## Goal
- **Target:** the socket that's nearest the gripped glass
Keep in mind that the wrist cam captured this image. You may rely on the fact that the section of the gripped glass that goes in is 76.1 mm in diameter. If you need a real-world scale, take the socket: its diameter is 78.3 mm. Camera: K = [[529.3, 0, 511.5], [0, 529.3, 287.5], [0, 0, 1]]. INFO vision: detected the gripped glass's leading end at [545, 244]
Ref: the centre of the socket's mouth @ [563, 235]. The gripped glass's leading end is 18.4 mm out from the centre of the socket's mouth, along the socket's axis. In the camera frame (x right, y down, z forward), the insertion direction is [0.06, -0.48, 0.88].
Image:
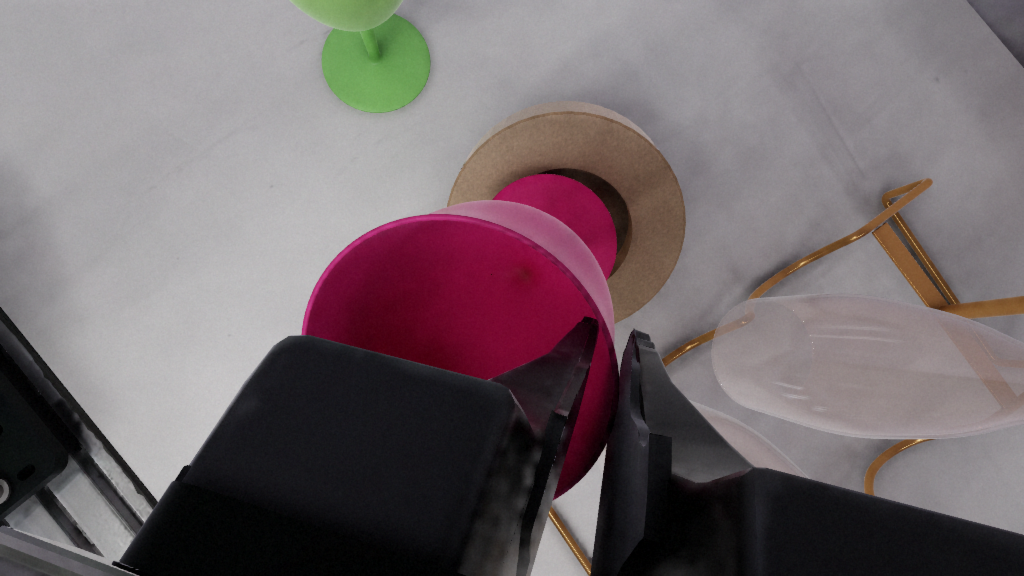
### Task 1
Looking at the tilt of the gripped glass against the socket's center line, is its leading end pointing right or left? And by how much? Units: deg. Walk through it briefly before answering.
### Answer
Leading end at [545, 244]
50 mm back along its center line: [529, 266]
If it were straight, that would be at [545, 288]
The difference has a component of 14.8 px left
At about 2.18 px/mm, that's 14.8 / 2.18 = 6.8 mm
Its rear end leans asin(6.8 / 50) = 8° that way, so its leading end points right
So: Right, 8°
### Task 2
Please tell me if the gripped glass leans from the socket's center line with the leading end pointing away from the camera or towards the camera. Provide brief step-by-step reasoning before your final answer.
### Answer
Leading end at [545, 244]
50 mm back along its center line: [529, 266]
If it were straight, that would be at [545, 288]
The difference has a component of 20.5 px towards the camera
At about 1.93 px/mm, that's 20.5 / 1.93 = 10.6 mm
Its rear end leans asin(10.6 / 50) = 12° that way, so its leading end points away from the camera
So: Away
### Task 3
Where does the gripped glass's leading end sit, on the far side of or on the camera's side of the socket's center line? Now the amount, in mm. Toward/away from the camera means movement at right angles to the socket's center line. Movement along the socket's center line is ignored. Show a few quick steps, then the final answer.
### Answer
Leading end at [545, 244], socket at [563, 235]
Gap along the axis ≈ 18.4 mm
Pushed straight in, it lands at [546, 231]
Its miss has a component of 3.9 px towards the camera
Scale that way ≈ 1.61 px/mm
Offset = 3.9 / 1.61 = 2.4 mm
So: Camera's side, 2.4 mm
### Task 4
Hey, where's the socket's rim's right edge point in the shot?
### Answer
[632, 233]
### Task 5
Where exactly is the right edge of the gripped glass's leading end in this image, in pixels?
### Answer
[617, 244]
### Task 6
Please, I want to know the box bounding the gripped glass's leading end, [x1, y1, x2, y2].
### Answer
[478, 173, 617, 310]
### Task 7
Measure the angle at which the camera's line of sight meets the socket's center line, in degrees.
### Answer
23°
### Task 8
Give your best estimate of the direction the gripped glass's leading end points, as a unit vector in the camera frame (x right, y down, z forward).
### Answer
[0.21, -0.28, 0.94]
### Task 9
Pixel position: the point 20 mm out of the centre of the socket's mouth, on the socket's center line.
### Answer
[564, 249]
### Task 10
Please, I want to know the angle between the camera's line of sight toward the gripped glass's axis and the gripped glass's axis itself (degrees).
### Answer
14°
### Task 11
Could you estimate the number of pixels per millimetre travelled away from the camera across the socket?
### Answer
1.6
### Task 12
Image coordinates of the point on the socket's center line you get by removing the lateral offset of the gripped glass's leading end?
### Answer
[564, 248]
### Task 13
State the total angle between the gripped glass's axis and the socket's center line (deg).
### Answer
15°
